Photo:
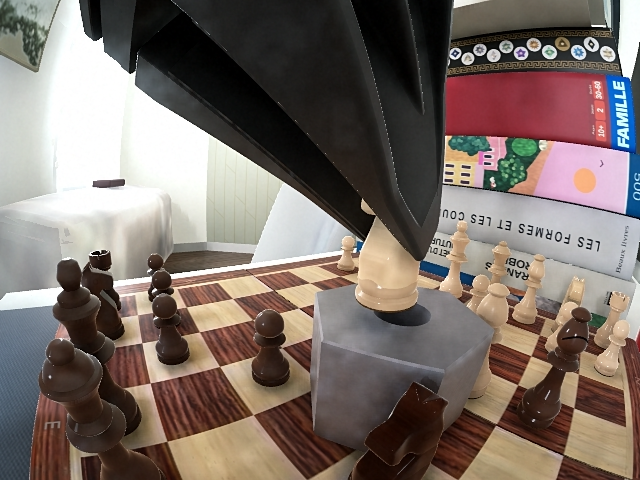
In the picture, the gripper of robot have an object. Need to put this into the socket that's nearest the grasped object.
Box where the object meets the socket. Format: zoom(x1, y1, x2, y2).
zoom(260, 150, 460, 350)
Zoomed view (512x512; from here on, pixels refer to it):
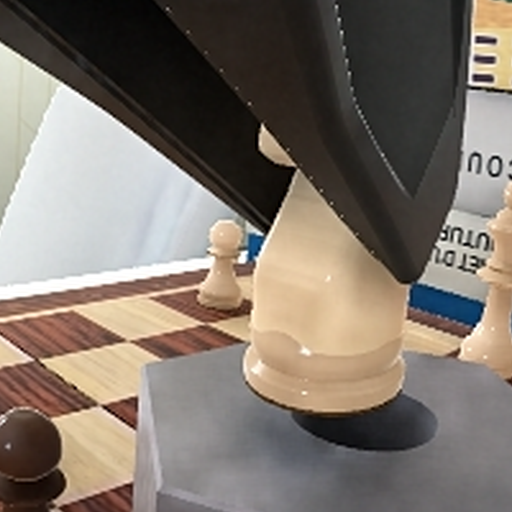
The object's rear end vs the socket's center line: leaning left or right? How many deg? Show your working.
Leading end at (323, 378)
10 mm back along its center line: (330, 293)
If it were straight, that would be at (335, 292)
The difference has a component of 5.0 px left
At about 9.23 px/mm, that's 5.0 / 9.23 = 0.5 mm
Its rear end leans asin(0.5 / 10) = 3° that way, so its leading end points right
=> left, 3 degrees
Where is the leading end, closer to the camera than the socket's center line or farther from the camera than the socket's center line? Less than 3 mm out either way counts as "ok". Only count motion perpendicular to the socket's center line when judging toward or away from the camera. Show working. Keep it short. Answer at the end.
Leading end at (323, 378), socket at (363, 413)
Gap along the axis ≈ 5.9 mm
Pushed straight in, it lands at (315, 424)
Its miss has a component of 18.2 px closer to the camera
Scale that way ≈ 3.7 px/mm
Offset = 18.2 / 3.7 = 4.9 mm
=> closer
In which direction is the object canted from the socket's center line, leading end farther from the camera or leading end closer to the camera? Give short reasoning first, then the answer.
If it were straight, the object would be seen about 67° from end-on
It's seen about 64° from end-on
Its rear end leans 67 - 64 = 3° closer to the camera, so its leading end points farther from the camera
=> farther
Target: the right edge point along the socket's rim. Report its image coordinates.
(438, 424)
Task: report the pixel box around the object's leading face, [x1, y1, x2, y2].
[244, 346, 402, 416]
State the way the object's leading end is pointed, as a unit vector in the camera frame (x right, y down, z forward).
[0.01, 0.97, 0.25]
